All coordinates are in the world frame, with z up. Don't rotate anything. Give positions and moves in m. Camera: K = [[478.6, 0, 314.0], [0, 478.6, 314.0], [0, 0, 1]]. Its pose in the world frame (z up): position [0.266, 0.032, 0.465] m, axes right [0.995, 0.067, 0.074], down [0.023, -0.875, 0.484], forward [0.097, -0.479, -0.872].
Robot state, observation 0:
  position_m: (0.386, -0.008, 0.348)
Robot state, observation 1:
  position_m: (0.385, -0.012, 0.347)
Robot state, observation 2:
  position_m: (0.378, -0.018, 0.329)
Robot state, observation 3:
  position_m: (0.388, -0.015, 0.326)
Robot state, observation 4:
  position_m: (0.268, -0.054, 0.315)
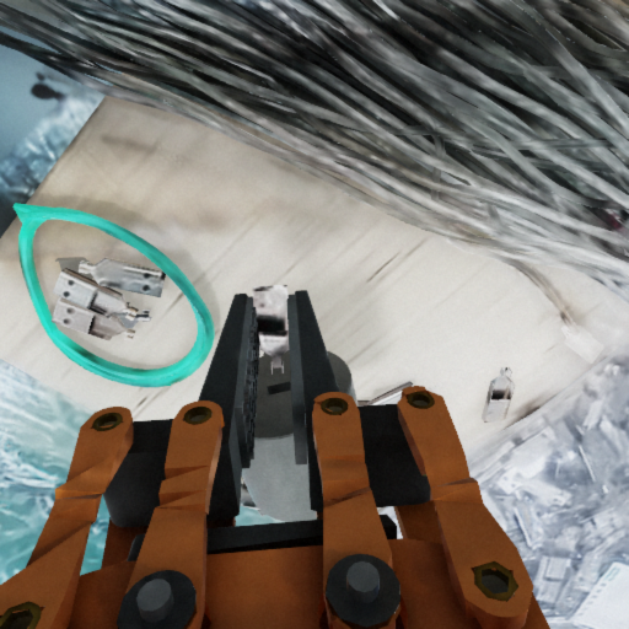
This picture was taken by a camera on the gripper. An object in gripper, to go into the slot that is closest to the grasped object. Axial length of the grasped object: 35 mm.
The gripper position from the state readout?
(0.268, -0.054, 0.315)

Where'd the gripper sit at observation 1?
(0.385, -0.012, 0.347)
